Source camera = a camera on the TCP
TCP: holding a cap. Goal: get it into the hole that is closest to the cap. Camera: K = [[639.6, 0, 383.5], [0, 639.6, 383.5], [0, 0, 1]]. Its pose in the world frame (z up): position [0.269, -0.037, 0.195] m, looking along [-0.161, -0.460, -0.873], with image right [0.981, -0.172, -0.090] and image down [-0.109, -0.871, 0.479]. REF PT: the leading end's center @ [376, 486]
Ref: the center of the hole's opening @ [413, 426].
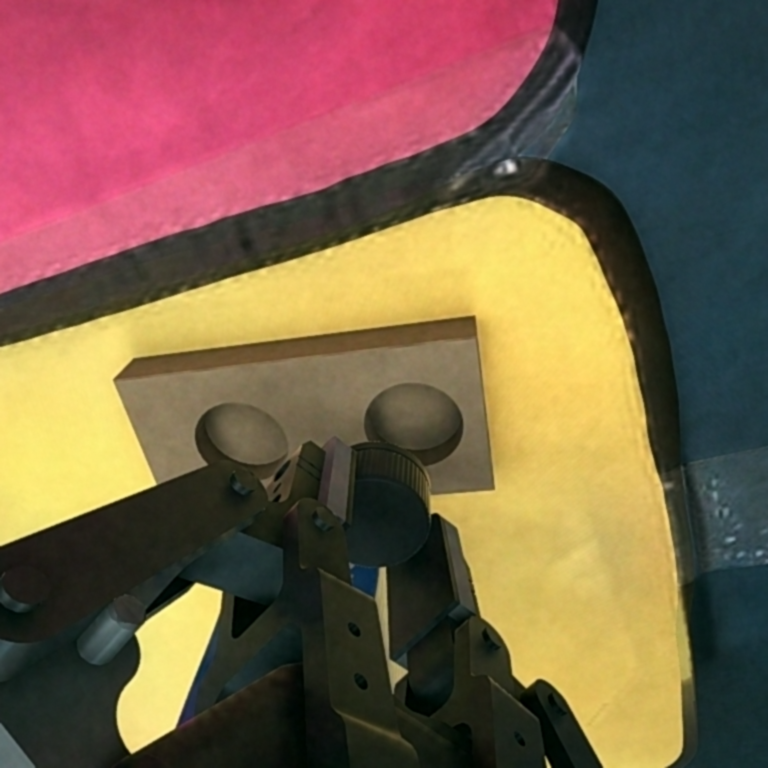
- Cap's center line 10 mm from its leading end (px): [374, 508]
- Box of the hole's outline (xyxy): [364, 382, 463, 467]
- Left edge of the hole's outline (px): [363, 420]
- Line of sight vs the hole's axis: 33°
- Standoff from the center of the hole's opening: 32.6 mm
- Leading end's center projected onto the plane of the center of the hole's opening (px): [386, 424]
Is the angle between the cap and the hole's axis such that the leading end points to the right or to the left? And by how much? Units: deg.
2° left
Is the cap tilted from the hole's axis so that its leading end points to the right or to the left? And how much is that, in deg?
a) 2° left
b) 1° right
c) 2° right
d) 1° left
a
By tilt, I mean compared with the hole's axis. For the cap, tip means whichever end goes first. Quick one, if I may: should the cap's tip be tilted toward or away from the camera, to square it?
Toward
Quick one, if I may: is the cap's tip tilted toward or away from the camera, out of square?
Away
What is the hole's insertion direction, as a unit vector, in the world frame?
[0.00, 0.00, -1.00]
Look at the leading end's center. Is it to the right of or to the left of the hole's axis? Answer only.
Left
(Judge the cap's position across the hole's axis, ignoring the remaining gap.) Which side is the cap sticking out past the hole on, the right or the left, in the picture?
left
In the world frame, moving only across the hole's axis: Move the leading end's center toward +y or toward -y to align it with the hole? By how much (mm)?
1.8 mm -y
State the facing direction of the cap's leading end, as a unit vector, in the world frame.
[-0.05, -0.04, -1.00]
